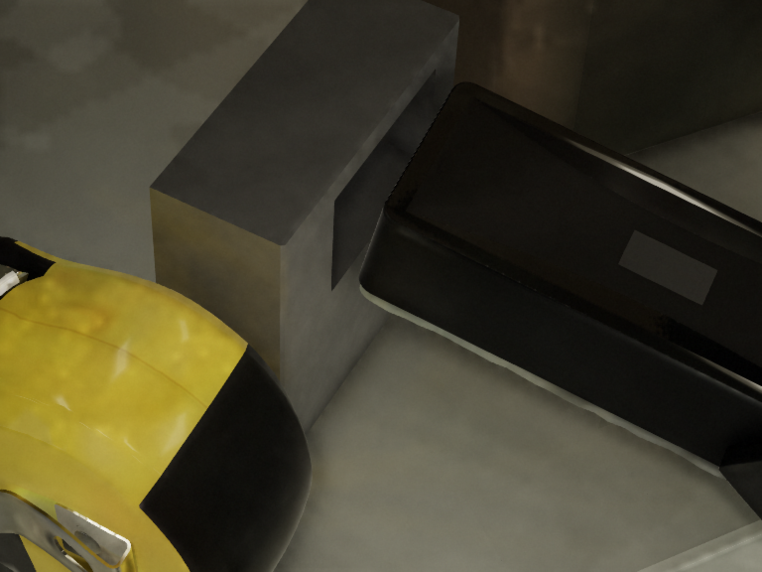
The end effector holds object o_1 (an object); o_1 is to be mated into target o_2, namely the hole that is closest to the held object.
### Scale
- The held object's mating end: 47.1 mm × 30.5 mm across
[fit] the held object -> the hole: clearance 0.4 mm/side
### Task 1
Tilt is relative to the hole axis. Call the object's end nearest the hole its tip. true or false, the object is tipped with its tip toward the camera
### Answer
true

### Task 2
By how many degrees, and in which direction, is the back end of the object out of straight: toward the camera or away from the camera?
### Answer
11°, away from the camera

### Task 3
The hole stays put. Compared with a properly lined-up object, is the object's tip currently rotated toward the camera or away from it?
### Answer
The tip is rotated 11° toward the camera.

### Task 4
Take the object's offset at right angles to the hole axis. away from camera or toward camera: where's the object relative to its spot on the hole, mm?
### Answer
toward camera, 3.5 mm

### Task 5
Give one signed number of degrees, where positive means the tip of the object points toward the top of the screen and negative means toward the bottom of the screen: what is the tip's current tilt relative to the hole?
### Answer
3

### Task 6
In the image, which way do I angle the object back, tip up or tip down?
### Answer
Tip down

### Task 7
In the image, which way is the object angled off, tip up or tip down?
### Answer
Tip up

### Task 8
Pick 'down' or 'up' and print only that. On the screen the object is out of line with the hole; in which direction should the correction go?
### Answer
down

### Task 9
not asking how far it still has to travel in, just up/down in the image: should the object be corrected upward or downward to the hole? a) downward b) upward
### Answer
a

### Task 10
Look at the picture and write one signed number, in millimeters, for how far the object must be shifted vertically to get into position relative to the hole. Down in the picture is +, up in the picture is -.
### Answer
+1.1 mm
